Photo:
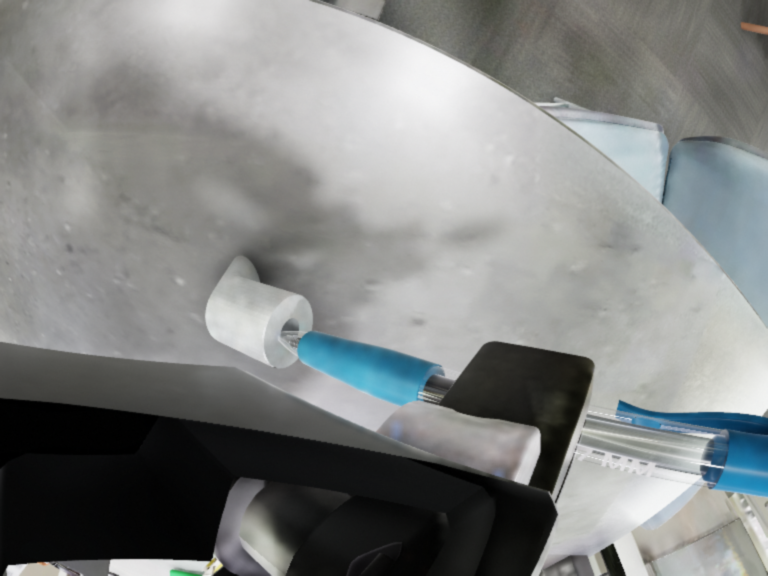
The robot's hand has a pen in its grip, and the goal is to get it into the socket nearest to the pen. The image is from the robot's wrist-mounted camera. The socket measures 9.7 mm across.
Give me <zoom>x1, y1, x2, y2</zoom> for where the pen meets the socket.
<zoom>240, 280, 380, 420</zoom>
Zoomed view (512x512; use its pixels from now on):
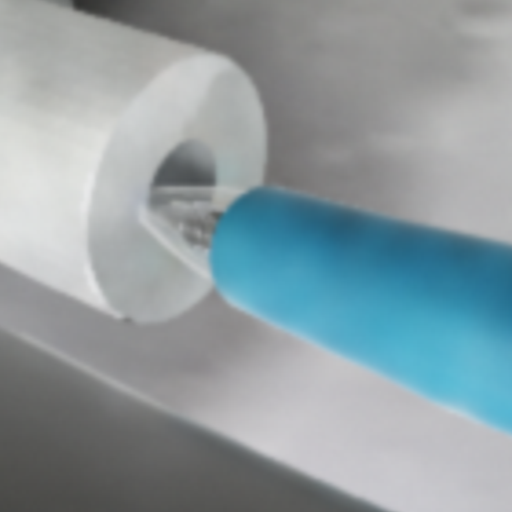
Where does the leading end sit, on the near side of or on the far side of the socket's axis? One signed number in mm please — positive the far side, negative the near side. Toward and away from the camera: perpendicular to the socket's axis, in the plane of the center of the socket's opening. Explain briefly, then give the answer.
Leading end at (154, 207), socket at (183, 191)
Gap along the axis ≈ 2.0 mm
Pushed straight in, it lands at (136, 200)
Its miss has a component of 40.4 px to the near side
Scale that way ≈ 6.76 px/mm
Offset = 40.4 / 6.76 = 6.0 mm
So: -6.0
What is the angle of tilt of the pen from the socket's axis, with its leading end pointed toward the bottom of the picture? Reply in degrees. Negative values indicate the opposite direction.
0
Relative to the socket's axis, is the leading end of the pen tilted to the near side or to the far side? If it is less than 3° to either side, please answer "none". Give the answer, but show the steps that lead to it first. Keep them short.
If it were straight, the pen would be seen about 54° from end-on
It's seen about 37° from end-on
Its back end leans 54 - 37 = 17° to the near side, so its leading end points to the far side
So: Far side
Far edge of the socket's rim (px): (211, 202)
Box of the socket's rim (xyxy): [147, 138, 216, 243]
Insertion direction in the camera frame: [-0.89, -0.22, 0.40]
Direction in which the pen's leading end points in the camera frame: [-0.76, -0.12, 0.64]
